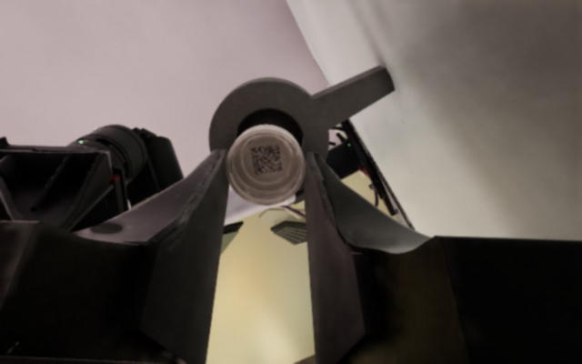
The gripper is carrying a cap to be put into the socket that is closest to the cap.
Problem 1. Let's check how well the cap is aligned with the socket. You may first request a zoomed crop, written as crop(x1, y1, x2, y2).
crop(180, 70, 320, 210)
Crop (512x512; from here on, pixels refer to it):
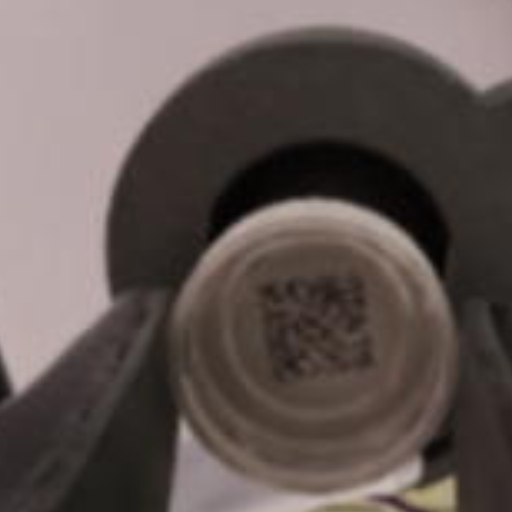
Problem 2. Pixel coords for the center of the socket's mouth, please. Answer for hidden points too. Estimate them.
[326, 265]
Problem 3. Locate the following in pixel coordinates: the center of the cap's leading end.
[316, 324]
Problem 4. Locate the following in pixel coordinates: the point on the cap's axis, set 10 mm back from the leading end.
[314, 350]
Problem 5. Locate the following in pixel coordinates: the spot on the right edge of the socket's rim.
[450, 280]
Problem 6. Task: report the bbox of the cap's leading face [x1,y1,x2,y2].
[187, 196, 445, 445]
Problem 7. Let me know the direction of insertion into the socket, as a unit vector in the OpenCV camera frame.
[-0.02, -0.38, 0.93]
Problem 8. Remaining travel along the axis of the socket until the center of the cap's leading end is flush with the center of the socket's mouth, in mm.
23.2 mm
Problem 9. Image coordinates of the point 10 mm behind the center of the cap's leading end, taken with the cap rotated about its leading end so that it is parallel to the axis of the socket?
[313, 355]
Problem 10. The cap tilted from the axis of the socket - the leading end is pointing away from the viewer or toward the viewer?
Away
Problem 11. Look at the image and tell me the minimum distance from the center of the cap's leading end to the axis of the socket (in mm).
0.4 mm
